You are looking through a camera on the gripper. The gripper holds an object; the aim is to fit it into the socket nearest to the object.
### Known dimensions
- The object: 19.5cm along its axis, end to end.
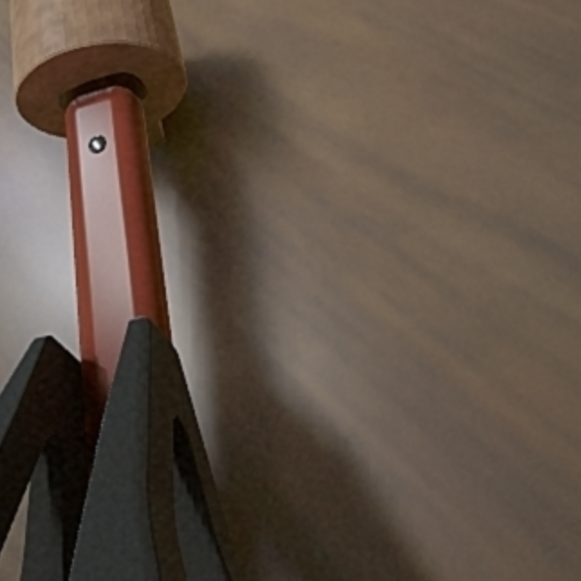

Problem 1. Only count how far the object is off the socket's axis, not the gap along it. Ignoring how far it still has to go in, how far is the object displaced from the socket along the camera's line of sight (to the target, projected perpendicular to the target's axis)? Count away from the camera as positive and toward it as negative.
-2.3 mm
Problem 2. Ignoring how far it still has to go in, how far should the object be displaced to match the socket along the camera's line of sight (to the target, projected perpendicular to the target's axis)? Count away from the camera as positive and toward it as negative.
+2.3 mm
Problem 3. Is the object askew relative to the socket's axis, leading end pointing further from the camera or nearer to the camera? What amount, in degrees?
7 deg nearer
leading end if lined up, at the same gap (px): (102, 100)
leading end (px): (102, 94)
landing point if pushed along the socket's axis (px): (102, 90)
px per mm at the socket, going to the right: 4.4
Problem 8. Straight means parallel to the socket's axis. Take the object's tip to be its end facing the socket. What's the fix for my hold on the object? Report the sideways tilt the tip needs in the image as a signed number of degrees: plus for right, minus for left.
-2°
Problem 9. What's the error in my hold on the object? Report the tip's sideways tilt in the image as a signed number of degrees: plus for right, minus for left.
2°
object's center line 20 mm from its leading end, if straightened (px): (113, 173)
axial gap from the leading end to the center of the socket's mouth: 1.1 mm
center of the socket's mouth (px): (102, 96)
